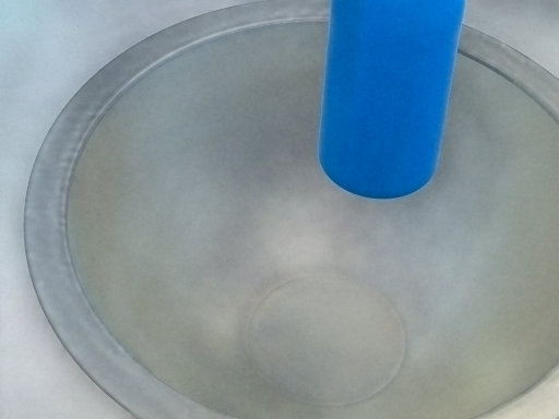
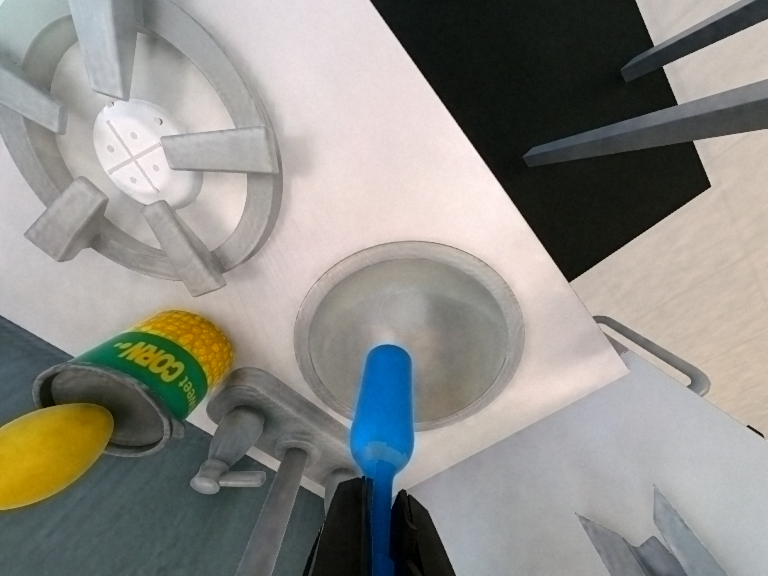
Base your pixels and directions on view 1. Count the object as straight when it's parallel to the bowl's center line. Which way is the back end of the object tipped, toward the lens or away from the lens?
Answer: Away from the lens
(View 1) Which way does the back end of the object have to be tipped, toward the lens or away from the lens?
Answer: Toward the lens
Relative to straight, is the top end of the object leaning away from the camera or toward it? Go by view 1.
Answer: It leans 5 degrees away from the camera.
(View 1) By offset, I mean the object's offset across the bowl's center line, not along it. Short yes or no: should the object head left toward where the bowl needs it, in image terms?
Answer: Yes
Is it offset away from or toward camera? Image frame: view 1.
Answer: Away
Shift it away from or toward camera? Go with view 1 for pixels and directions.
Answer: Toward
